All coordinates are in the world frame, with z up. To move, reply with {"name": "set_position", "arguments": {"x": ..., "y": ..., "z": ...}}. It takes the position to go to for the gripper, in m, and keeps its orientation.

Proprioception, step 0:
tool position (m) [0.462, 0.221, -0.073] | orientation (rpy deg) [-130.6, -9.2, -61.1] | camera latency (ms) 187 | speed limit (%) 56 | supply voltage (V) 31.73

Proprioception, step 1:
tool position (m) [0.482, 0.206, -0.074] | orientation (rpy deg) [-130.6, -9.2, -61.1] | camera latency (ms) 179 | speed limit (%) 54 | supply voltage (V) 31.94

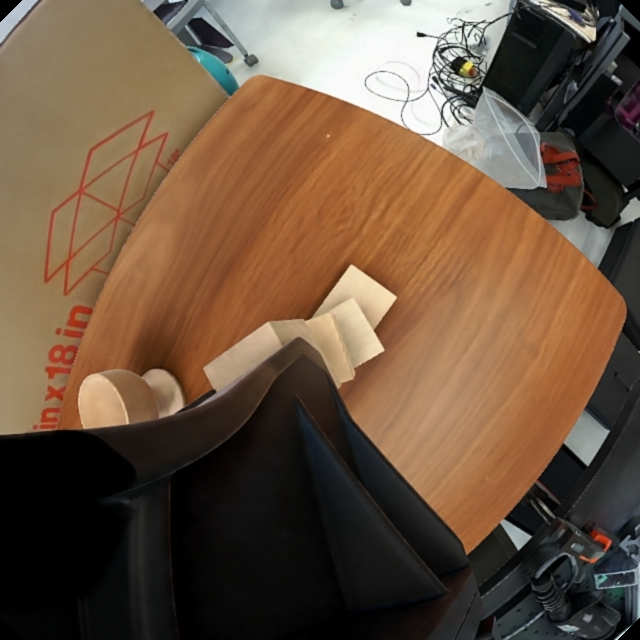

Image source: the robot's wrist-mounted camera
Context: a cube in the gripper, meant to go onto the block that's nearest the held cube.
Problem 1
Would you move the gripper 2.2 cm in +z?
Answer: {"name": "set_position", "arguments": {"x": 0.482, "y": 0.206, "z": -0.052}}

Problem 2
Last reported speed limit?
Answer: 54%

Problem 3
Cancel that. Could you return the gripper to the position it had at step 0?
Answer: {"name": "set_position", "arguments": {"x": 0.462, "y": 0.221, "z": -0.073}}
